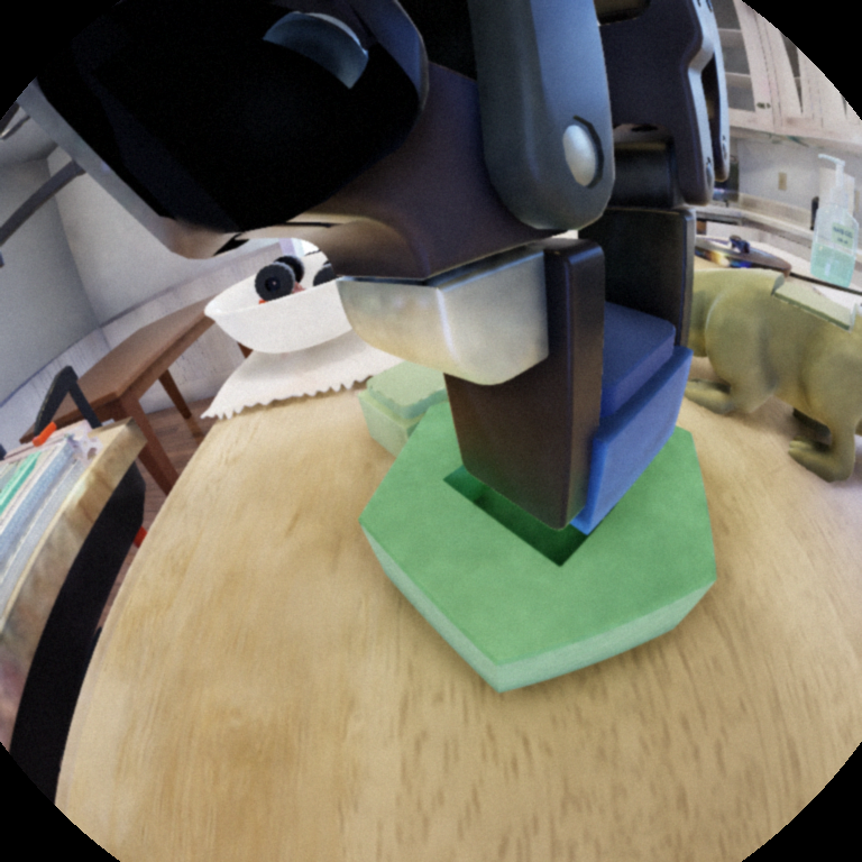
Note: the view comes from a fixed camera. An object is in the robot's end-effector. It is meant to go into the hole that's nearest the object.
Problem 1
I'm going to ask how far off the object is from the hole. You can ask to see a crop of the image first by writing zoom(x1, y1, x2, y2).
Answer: zoom(430, 280, 790, 640)
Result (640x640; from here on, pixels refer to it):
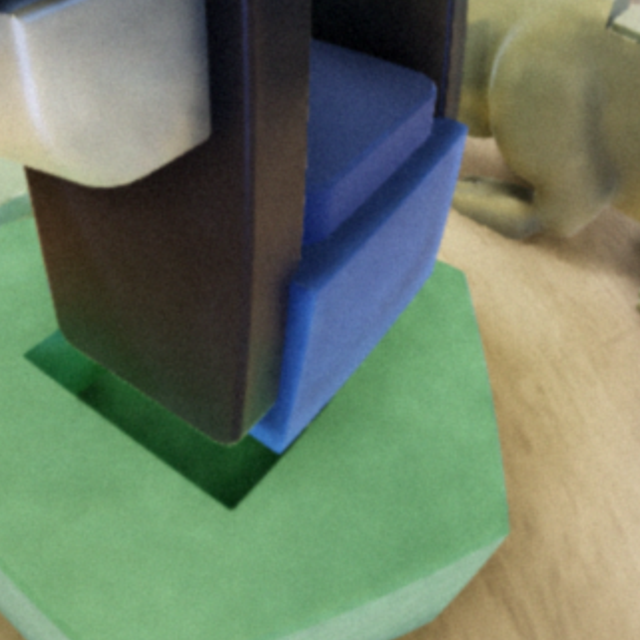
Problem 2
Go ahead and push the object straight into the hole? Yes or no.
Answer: No. Move the object 4.1 mm to the left and 0.6 mm further from the camera. Then guide it straight in.
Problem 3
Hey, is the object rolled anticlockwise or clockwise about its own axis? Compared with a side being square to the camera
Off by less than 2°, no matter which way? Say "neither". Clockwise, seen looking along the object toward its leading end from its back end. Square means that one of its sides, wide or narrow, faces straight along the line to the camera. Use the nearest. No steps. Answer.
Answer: Clockwise
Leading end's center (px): (249,283)
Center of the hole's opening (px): (209,345)
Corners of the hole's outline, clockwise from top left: (21,355), (190,233), (385,331), (231,511)
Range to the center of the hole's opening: 8.1 cm
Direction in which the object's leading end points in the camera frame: [0.18, 0.76, 0.62]
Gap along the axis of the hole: 10.7 mm
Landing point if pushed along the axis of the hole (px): (242,351)
